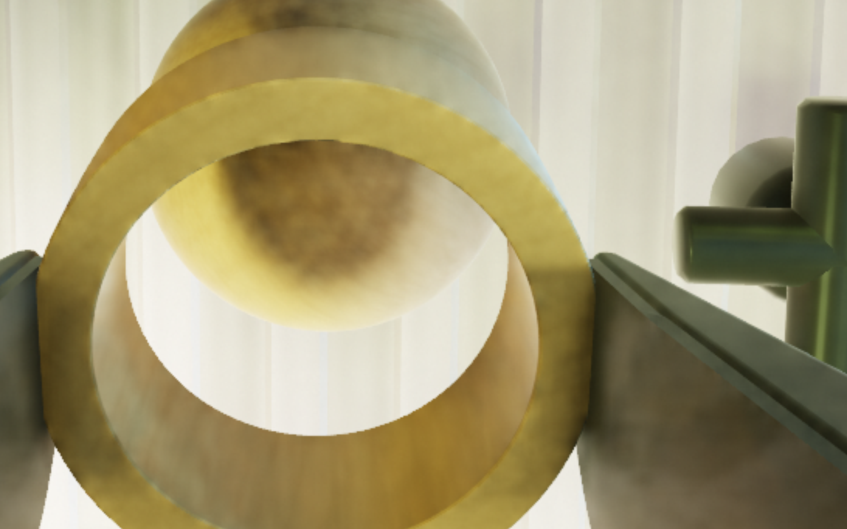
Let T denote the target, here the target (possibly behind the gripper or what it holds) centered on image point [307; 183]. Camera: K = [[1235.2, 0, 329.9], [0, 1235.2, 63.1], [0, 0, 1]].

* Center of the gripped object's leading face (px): (316, 265)
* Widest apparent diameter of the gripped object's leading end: 491 px
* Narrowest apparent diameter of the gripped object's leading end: 452 px
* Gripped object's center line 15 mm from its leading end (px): (315, 351)
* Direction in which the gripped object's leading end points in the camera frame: [-0.01, -0.25, 0.97]
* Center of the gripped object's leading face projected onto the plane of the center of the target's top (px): (331, 222)
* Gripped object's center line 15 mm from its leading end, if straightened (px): (296, 324)
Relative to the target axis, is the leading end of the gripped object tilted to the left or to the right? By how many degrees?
Left, 5°
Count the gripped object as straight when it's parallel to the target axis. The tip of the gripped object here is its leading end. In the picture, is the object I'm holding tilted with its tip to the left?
Yes
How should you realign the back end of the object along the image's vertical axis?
Tilt it up
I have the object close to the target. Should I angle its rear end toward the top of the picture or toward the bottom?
Top
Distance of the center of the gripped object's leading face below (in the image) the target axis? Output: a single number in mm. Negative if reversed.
+4
